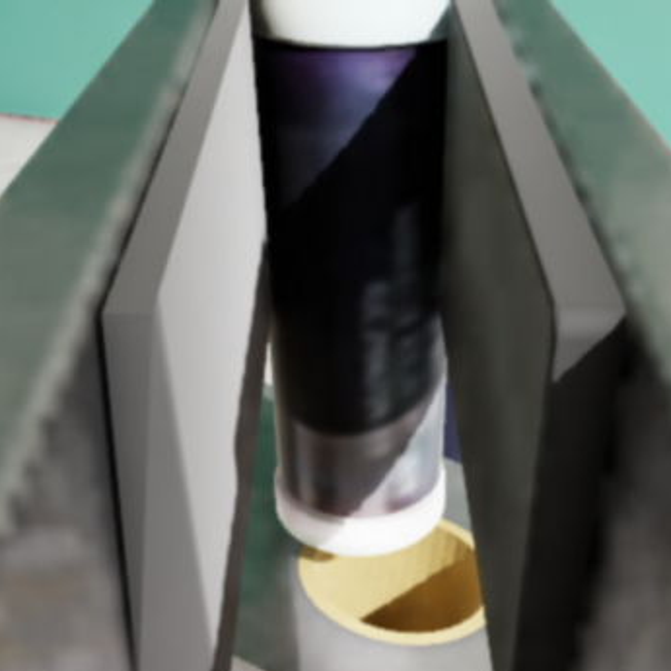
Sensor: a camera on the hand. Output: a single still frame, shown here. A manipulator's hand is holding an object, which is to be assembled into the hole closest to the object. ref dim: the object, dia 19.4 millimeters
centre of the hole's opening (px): (402, 570)
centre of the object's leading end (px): (360, 503)
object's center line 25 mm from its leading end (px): (358, 310)
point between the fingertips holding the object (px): (356, 163)
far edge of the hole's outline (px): (408, 518)
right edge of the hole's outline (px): (489, 584)
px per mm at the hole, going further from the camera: 5.6
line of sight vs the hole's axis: 50 deg
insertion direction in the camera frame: [-0.13, 0.82, 0.56]
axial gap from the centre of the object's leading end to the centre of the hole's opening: 4.4 mm
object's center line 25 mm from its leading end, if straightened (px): (387, 308)
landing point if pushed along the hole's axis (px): (356, 532)
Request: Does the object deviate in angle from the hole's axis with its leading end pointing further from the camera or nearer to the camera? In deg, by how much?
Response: 3 deg further
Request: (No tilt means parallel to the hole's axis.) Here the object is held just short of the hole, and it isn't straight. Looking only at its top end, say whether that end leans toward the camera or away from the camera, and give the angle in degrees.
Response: Toward the camera, 3°
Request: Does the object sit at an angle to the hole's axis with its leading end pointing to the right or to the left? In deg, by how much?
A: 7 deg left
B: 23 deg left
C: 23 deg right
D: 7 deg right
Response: D
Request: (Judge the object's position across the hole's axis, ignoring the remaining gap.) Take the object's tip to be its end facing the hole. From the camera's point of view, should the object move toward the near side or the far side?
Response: Toward the near side.
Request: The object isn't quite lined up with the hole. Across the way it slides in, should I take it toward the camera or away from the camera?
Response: toward
